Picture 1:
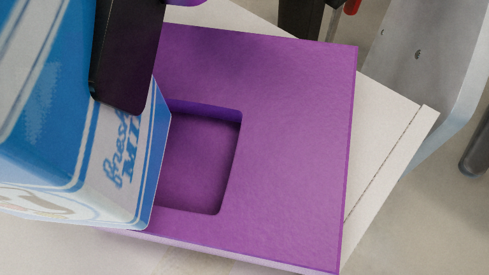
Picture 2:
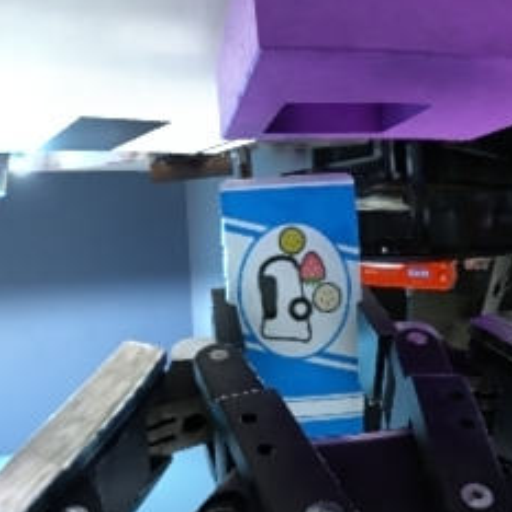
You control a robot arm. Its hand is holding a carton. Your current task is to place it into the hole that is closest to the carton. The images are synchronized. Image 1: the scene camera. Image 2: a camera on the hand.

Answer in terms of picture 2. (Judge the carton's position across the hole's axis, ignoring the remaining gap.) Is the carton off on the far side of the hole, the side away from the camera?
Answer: Yes

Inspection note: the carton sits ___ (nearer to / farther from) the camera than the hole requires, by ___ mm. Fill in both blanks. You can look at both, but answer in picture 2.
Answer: Farther from, 10.5 mm

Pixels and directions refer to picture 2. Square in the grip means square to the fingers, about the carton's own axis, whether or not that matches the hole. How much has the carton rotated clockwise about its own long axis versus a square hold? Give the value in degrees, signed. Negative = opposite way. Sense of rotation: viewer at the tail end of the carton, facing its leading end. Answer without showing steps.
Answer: -5

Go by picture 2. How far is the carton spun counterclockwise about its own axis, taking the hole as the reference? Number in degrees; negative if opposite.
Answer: 6

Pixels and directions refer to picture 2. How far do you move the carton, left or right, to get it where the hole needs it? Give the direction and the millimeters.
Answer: 19.7 mm right

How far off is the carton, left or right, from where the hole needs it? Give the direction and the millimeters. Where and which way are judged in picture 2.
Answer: 19.7 mm left

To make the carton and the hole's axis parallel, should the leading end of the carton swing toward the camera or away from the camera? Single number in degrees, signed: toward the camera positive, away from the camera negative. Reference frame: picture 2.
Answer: -1
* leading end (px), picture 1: [103, 164]
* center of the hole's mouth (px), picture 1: [178, 150]
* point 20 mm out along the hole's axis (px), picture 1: [164, 126]
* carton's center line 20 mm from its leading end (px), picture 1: [72, 137]
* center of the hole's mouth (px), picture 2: [342, 119]
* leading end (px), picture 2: [281, 182]
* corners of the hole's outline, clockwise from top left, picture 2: [286, 101], [437, 104], [382, 133], [261, 134]
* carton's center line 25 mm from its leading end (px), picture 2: [287, 262]
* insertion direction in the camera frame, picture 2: [-0.05, -1.00, -0.05]
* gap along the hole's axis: 16.6 mm
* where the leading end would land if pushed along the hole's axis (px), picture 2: [278, 130]
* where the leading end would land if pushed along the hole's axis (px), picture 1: [123, 180]
